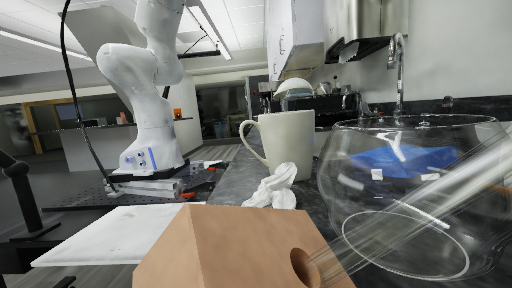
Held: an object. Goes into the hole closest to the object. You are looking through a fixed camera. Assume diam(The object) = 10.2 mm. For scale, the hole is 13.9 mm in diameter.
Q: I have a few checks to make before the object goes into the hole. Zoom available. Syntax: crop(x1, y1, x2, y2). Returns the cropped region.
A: crop(240, 128, 400, 288)
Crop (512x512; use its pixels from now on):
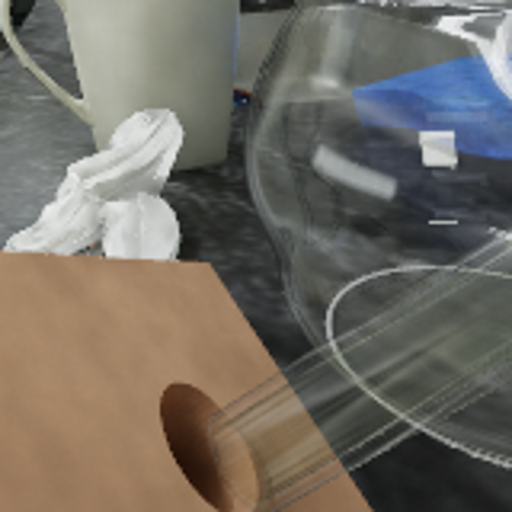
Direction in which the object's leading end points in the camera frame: [-0.65, 0.68, 0.33]
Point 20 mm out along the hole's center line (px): (345, 342)
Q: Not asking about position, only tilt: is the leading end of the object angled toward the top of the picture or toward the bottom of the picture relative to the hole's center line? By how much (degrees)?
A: 3 degrees up
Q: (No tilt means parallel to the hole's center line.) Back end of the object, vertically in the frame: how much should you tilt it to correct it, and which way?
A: 3°, up
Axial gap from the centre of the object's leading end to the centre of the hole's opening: 0.9 mm
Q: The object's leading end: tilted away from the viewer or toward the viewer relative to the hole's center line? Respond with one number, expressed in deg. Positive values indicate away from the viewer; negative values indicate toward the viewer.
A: -3
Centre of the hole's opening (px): (208, 445)
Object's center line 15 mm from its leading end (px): (350, 395)
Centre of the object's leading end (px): (239, 463)
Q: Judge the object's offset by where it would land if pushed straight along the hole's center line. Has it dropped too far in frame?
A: Yes
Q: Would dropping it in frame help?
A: No
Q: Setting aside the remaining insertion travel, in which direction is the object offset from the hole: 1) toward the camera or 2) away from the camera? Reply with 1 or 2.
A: 2
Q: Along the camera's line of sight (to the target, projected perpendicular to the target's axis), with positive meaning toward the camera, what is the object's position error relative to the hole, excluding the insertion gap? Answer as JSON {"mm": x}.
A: {"mm": -2.0}
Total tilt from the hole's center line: 4 degrees
